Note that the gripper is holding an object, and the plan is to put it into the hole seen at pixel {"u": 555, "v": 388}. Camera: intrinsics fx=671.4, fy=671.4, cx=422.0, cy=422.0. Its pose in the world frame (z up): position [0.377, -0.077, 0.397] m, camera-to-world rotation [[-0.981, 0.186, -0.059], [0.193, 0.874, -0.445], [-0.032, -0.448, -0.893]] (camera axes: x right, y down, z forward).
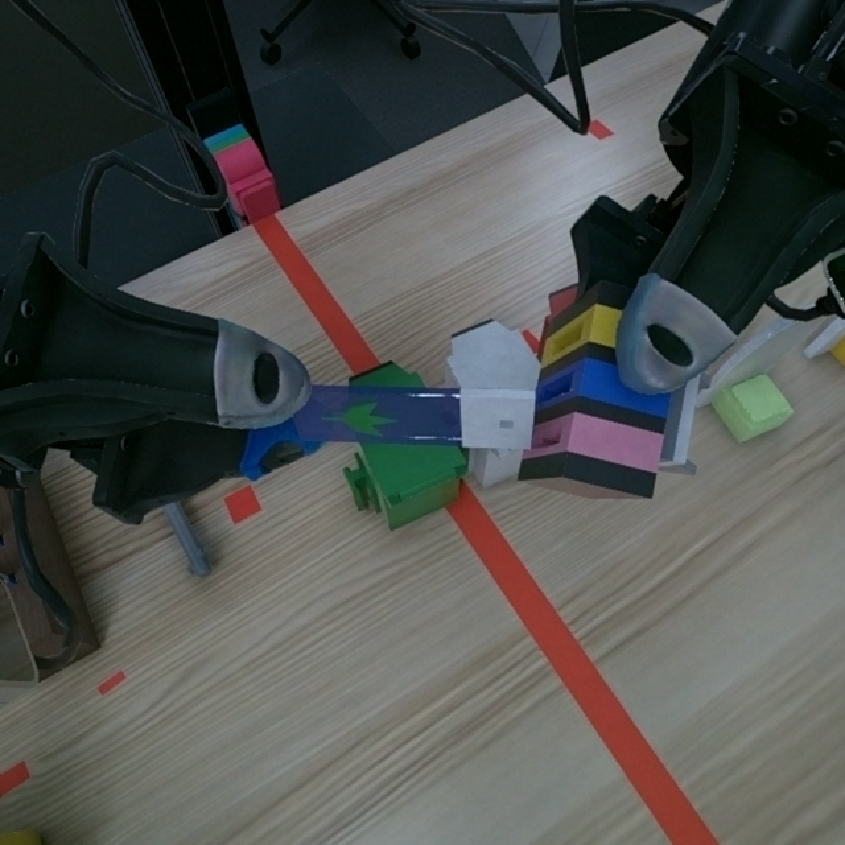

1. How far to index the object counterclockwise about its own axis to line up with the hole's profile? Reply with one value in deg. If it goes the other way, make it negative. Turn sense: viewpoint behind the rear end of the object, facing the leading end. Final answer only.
-29
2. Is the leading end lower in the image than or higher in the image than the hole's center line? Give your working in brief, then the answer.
Leading end at [534, 420], hole at [555, 388]
Gap along the axis ≈ 5.5 mm
Pushed straight in, it lands at [550, 425]
Its miss has a component of 36.2 px down in the image
Scale that way ≈ 3.24 px/mm
Offset = 36.2 / 3.24 = 11.2 mm
Answer: Lower
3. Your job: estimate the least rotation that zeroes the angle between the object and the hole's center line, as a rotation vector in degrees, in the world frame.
[-5, -17, -5]
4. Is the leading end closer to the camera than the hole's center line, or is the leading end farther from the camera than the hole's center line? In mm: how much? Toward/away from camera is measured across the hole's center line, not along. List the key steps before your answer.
Leading end at [534, 420], hole at [555, 388]
Gap along the axis ≈ 5.5 mm
Pushed straight in, it lands at [550, 425]
Its miss has a component of 5.1 px closer to the camera
Scale that way ≈ 0.98 px/mm
Offset = 5.1 / 0.98 = 5.2 mm
Answer: Closer, 5.2 mm
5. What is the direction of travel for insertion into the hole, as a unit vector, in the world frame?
[-0.91, 0.34, -0.25]
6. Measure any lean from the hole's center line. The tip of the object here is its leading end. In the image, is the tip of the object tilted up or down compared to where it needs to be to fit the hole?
up
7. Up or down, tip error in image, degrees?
Up 13°
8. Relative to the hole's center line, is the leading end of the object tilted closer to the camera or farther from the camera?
Closer
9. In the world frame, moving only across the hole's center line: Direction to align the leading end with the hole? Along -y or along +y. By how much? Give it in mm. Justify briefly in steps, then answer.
Move down in the image ≈ -11.2 mm, along [0.42, 0.77, -0.49]
Move farther from the camera ≈ 5.3 mm, along [0.02, -0.55, -0.84]
y: -11.2 × 0.77 + 5.3 × -0.55 = -11.5 mm
Answer: -y, 11.5 mm
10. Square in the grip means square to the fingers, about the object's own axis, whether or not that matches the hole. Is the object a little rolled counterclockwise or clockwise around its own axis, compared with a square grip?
Counterclockwise
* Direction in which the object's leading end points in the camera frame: [0.99, 0.03, -0.12]
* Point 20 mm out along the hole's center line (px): [494, 373]
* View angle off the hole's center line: 73°
